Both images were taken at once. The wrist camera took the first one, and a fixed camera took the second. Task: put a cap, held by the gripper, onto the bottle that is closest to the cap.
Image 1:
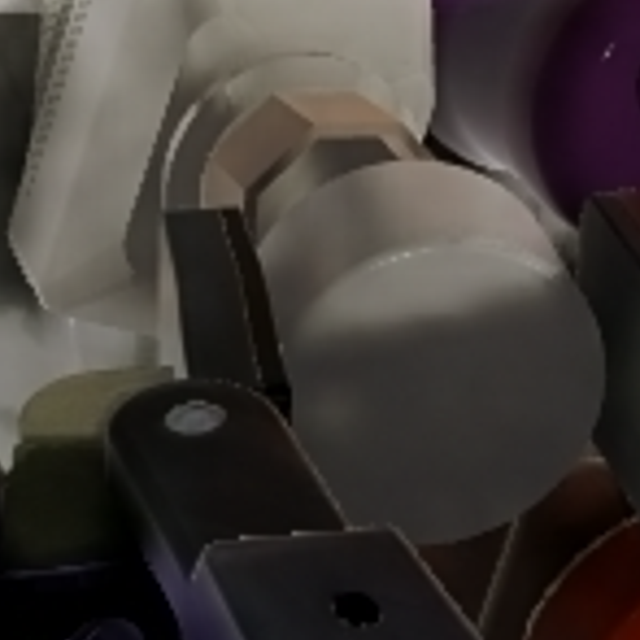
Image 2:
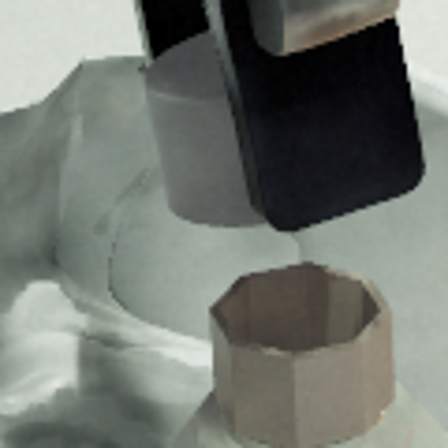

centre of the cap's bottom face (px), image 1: (399, 312)
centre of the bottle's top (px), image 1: (350, 234)
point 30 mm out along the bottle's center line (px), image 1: (462, 334)
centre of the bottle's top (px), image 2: (299, 308)
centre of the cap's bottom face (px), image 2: (277, 178)
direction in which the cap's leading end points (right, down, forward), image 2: [0.20, 0.92, 0.35]
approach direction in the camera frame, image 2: [0.07, 0.88, 0.47]
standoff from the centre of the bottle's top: 19.7 mm
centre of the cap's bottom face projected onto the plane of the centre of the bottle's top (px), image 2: (285, 304)
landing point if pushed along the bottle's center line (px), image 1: (332, 248)
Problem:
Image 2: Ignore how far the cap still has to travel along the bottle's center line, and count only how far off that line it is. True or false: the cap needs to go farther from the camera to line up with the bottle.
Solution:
False
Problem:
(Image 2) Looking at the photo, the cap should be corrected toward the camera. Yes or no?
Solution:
Yes
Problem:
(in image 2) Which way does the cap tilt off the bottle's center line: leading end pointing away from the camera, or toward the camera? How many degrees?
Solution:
toward, 8°
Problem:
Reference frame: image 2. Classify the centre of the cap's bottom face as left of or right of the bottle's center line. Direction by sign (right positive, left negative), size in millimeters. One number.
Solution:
-1.9
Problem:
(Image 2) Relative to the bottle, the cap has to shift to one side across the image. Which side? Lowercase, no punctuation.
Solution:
right
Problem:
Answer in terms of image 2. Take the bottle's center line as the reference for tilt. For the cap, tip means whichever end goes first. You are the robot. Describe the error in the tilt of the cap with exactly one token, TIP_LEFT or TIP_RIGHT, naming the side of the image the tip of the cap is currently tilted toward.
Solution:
TIP_RIGHT
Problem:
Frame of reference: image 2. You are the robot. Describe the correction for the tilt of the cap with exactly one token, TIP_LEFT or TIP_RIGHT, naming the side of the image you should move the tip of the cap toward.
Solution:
TIP_LEFT
